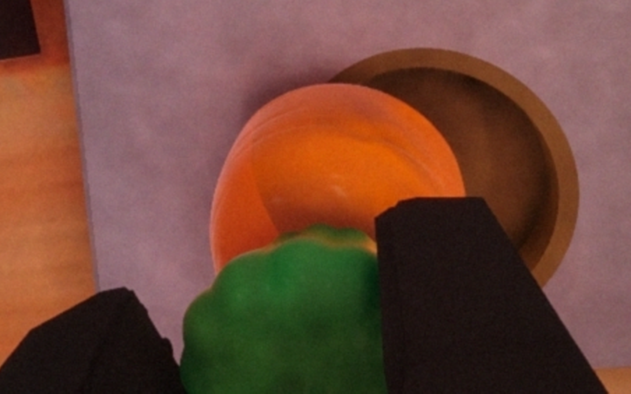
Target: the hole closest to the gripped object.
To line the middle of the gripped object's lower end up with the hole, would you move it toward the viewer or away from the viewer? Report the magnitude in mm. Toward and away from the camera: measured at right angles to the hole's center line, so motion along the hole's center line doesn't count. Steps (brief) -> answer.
Leading end at (340, 194), hole at (423, 196)
Gap along the axis ≈ 5.7 mm
Pushed straight in, it lands at (342, 183)
Its miss has a component of 10.8 px toward the viewer
Scale that way ≈ 5.97 px/mm
Offset = 10.8 / 5.97 = 1.8 mm
Final answer: 1.8 mm away
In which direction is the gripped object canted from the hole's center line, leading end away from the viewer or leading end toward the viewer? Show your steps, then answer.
Leading end at (340, 194)
30 mm back along its center line: (322, 311)
If it were straight, that would be at (327, 274)
The difference has a component of 39.0 px away from the viewer
At about 7.94 px/mm, that's 39.0 / 7.94 = 4.9 mm
Its tail end leans asin(4.9 / 30) = 9° that way, so its leading end points toward the viewer
Final answer: toward
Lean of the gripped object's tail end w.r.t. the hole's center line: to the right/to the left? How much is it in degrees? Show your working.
Leading end at (340, 194)
30 mm back along its center line: (322, 311)
If it were straight, that would be at (327, 274)
The difference has a component of 5.0 px to the left
At about 8.37 px/mm, that's 5.0 / 8.37 = 0.6 mm
Its tail end leans asin(0.6 / 30) = 1° that way, so its leading end points to the right
Final answer: 1° left
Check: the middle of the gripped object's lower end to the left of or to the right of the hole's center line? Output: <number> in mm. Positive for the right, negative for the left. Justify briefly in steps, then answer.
Leading end at (340, 194), hole at (423, 196)
Gap along the axis ≈ 5.7 mm
Pushed straight in, it lands at (342, 183)
Its miss has a component of 80.9 px to the left
Scale that way ≈ 6.21 px/mm
Offset = 80.9 / 6.21 = 13.0 mm
Final answer: -13.0
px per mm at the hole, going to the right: 6.3
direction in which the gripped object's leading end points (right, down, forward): [0.12, -0.31, 0.94]
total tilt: 9°
